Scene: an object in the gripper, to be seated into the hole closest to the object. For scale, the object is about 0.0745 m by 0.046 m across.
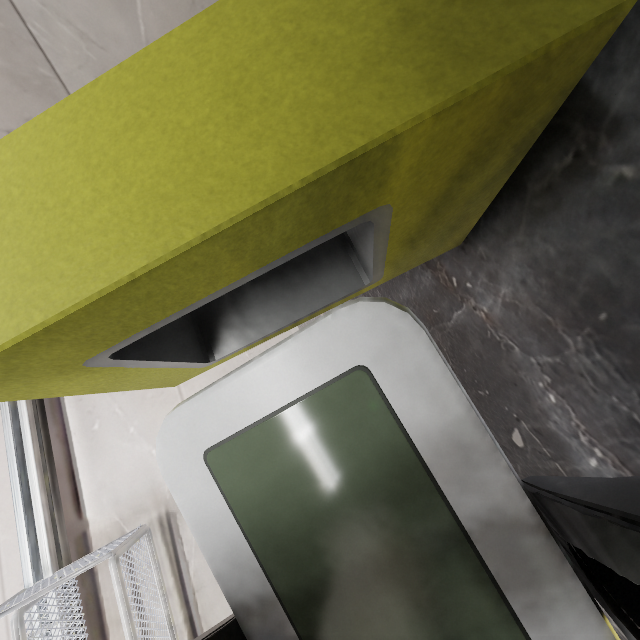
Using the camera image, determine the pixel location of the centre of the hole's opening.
x=267, y=311
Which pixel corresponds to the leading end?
x=281, y=346
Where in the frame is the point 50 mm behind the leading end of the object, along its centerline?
x=364, y=490
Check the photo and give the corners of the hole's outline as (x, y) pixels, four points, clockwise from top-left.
x=100, y=359, x=374, y=215, x=372, y=282, x=209, y=363
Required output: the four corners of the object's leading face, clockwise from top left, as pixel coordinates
x=154, y=417, x=362, y=290, x=365, y=299, x=239, y=375
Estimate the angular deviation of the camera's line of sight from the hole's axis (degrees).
70 deg
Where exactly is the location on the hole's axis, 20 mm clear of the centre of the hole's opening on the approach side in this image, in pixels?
x=290, y=368
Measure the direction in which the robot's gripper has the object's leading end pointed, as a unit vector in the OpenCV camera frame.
[-0.51, -0.86, 0.07]
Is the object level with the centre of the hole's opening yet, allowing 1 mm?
no
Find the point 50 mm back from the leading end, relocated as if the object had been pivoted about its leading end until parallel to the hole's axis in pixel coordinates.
x=351, y=515
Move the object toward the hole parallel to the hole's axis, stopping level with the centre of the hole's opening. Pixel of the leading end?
x=266, y=312
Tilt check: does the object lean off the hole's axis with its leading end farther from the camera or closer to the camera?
closer
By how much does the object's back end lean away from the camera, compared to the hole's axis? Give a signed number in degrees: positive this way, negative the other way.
9
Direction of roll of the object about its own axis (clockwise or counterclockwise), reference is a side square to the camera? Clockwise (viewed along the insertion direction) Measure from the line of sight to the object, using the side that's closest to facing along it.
counterclockwise
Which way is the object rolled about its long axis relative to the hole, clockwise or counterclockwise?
counterclockwise
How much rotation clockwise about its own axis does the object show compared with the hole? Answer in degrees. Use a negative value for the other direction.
-6
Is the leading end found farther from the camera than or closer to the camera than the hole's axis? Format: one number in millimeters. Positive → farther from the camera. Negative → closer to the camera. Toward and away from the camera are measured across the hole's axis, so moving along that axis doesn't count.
0.1
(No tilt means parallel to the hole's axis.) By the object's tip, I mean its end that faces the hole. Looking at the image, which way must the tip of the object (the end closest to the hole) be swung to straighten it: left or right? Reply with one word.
right
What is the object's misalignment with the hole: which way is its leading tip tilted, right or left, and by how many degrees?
Left, 7 degrees
